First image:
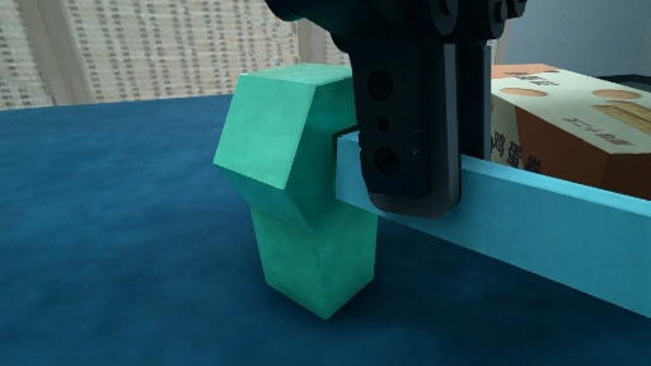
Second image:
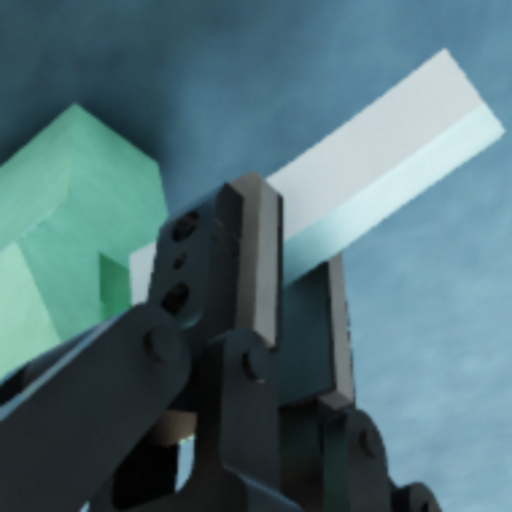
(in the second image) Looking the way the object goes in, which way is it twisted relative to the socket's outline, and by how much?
Clockwise, 4°
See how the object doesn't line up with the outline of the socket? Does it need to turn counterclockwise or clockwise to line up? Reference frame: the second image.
counterclockwise
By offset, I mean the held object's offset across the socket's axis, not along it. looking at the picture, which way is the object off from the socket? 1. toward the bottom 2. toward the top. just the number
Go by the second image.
1
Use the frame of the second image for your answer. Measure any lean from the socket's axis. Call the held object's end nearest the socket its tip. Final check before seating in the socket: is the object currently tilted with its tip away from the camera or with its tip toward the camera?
It is tilted with its tip 2° toward the camera.
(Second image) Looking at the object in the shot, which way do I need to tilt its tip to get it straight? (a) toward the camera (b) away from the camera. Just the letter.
b
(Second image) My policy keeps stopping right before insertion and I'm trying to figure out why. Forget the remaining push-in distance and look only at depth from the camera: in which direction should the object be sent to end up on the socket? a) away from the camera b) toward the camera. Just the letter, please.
b
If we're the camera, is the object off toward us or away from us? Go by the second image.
away from us
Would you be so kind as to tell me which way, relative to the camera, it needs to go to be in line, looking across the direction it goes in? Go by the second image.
Toward the camera
